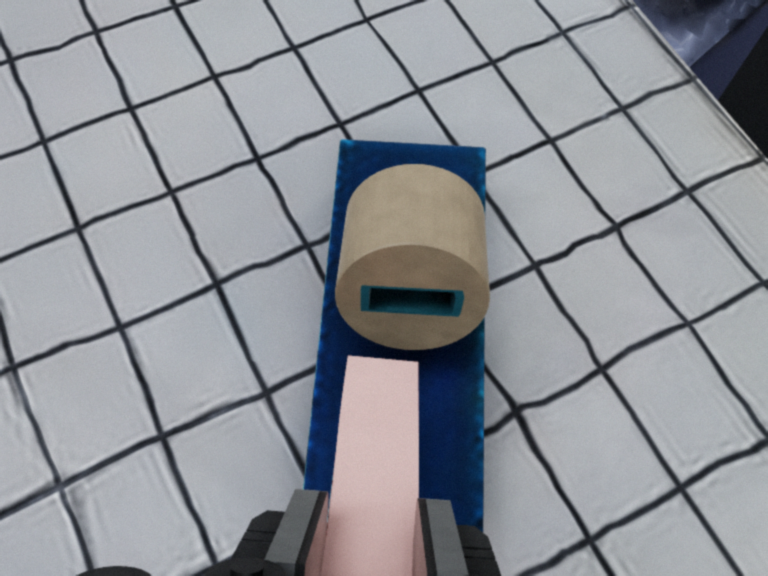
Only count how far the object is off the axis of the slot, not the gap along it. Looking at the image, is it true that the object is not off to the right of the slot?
Yes
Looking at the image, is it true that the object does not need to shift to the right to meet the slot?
No
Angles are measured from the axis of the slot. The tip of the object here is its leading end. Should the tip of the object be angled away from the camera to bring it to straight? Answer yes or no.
no
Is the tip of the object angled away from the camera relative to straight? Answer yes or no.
yes
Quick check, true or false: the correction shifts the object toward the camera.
True
